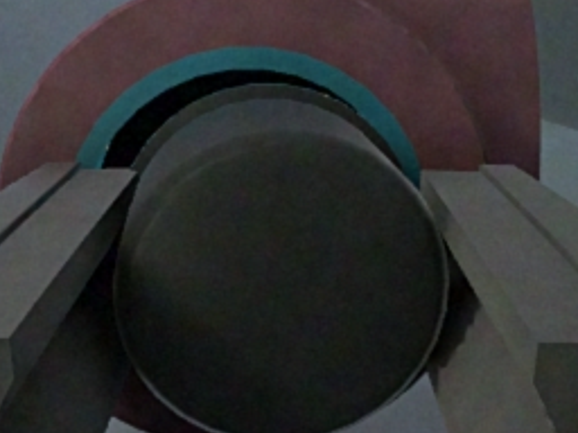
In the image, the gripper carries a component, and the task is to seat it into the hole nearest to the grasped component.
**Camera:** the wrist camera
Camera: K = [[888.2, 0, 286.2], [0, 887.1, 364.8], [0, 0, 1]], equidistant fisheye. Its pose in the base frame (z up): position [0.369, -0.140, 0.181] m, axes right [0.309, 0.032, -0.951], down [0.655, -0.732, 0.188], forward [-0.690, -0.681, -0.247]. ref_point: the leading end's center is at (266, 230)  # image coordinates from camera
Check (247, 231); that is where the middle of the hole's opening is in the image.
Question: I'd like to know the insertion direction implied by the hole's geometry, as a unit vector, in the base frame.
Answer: [-0.93, -0.30, -0.22]
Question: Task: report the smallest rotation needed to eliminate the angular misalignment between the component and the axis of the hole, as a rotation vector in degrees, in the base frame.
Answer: [0, -1, 0]
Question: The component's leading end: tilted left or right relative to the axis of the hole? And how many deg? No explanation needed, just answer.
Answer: 1 degree left
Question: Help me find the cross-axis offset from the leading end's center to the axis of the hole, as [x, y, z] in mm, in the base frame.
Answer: [-0.5, -0.4, 2.4]
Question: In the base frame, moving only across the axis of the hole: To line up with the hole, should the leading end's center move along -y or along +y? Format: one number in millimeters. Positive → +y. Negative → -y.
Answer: -0.4
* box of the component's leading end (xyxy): [119, 83, 411, 364]
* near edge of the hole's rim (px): (218, 70)
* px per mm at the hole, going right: 7.8
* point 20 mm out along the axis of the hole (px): (254, 284)
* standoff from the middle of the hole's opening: 0.9 mm
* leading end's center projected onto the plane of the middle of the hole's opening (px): (265, 228)
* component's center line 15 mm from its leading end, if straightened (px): (274, 268)
